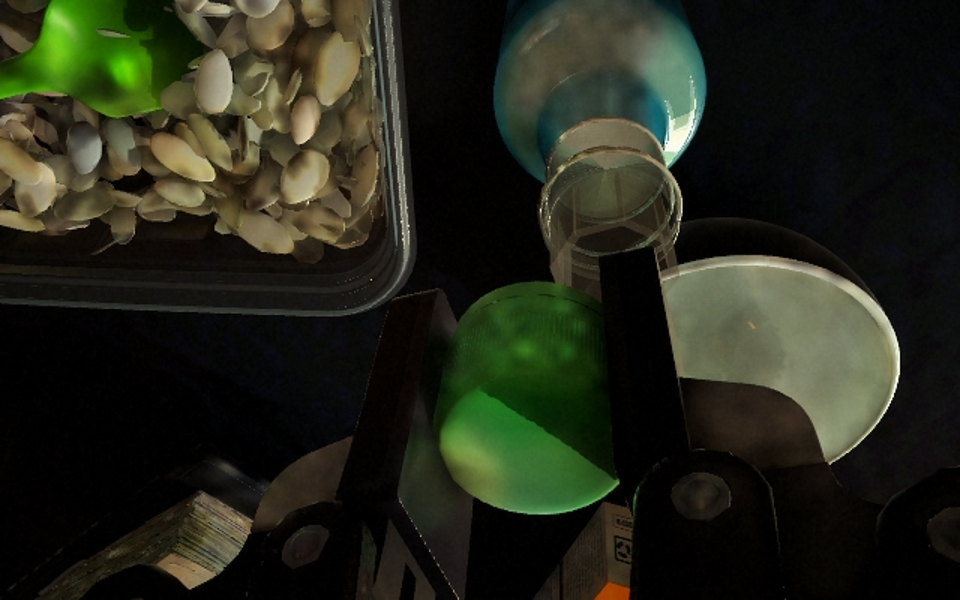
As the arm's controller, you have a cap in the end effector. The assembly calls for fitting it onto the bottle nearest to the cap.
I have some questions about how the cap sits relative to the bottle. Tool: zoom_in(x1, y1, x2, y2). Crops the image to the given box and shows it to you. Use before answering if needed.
zoom_in(370, 120, 800, 550)
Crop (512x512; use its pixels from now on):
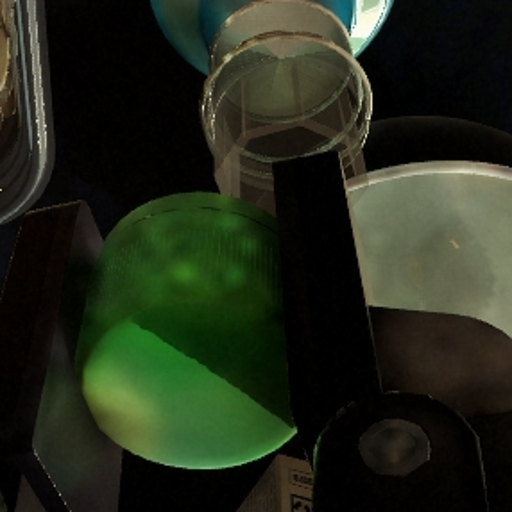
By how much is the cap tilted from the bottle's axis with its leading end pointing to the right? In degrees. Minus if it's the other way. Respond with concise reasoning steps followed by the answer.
Leading end at [201, 279]
10 mm back along its center line: [197, 335]
If it were straight, that would be at [199, 341]
The difference has a component of 1.4 px to the left
At about 9.11 px/mm, that's 1.4 / 9.11 = 0.2 mm
Its back end leans asin(0.2 / 10) = 1° that way, so its leading end points to the right
Answer: 1
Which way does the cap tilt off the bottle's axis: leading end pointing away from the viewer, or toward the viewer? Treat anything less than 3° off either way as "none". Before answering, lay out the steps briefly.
Leading end at [201, 279]
10 mm back along its center line: [197, 335]
If it were straight, that would be at [199, 341]
The difference has a component of 5.5 px toward the viewer
At about 6.39 px/mm, that's 5.5 / 6.39 = 0.9 mm
Its back end leans asin(0.9 / 10) = 5° that way, so its leading end points away from the viewer
Answer: away
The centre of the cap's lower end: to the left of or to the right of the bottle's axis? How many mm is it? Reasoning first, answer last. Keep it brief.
Leading end at [201, 279], bottle at [291, 181]
Gap along the axis ≈ 20.7 mm
Pushed straight on, it lands at [204, 177]
Its miss has a component of 87.2 px to the left
Scale that way ≈ 7.43 px/mm
Offset = 87.2 / 7.43 = 11.7 mm
Answer: left, 11.7 mm
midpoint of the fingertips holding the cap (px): [200, 241]
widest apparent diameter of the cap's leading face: 211 px
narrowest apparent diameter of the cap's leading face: 166 px
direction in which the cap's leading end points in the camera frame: [0.10, -0.55, 0.83]
